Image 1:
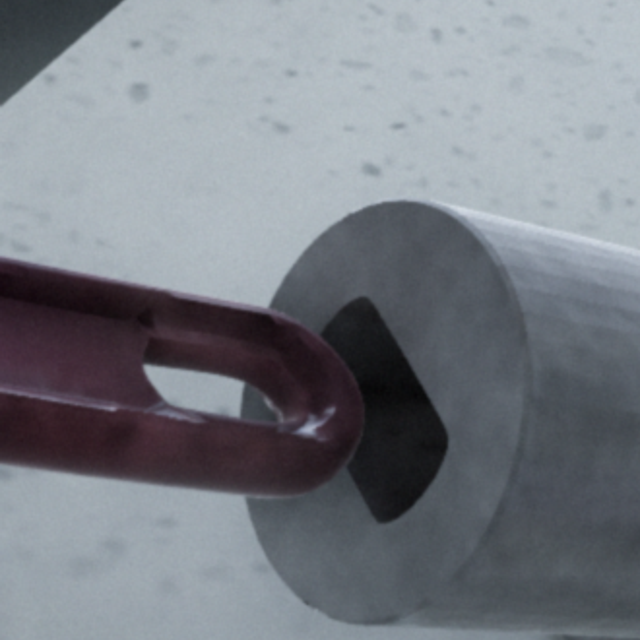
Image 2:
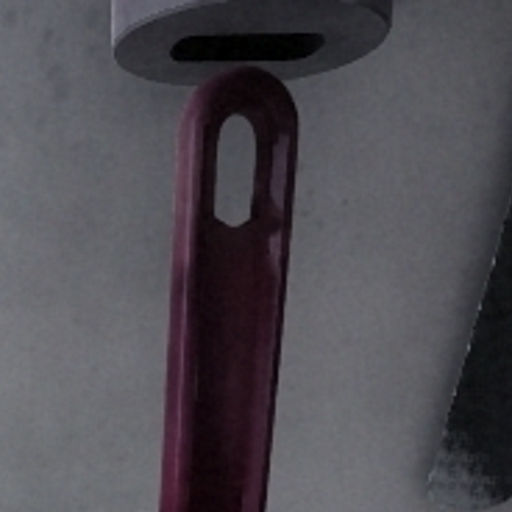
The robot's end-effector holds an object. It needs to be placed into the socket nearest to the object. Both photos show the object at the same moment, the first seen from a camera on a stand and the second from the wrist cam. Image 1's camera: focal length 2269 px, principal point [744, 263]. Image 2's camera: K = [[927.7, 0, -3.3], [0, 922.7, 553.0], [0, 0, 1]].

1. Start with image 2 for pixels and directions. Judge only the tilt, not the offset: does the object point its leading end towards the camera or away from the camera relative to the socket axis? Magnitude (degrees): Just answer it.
1° away
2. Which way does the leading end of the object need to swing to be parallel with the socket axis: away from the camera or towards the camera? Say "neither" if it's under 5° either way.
neither
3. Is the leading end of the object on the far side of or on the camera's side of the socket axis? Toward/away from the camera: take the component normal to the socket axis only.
far side
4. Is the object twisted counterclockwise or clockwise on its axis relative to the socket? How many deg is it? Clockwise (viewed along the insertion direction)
10° clockwise
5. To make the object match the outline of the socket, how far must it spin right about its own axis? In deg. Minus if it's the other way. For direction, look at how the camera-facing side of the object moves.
-10
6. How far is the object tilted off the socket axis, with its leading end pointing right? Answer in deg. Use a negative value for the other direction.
1
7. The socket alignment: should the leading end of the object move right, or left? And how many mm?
0.5 mm right
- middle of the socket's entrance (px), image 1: [373, 407]
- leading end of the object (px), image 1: [345, 415]
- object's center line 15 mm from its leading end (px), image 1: [221, 396]
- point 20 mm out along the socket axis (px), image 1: [209, 384]
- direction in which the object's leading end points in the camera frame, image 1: [0.64, 0.17, 0.75]
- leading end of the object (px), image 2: [241, 67]
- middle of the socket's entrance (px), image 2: [245, 48]
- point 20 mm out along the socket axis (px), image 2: [239, 180]
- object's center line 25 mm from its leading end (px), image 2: [231, 229]
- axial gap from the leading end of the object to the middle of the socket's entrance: 2.3 mm
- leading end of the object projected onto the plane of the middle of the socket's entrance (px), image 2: [242, 51]
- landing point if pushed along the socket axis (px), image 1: [363, 418]
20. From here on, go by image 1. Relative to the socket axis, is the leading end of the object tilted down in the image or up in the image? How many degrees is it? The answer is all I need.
1° down
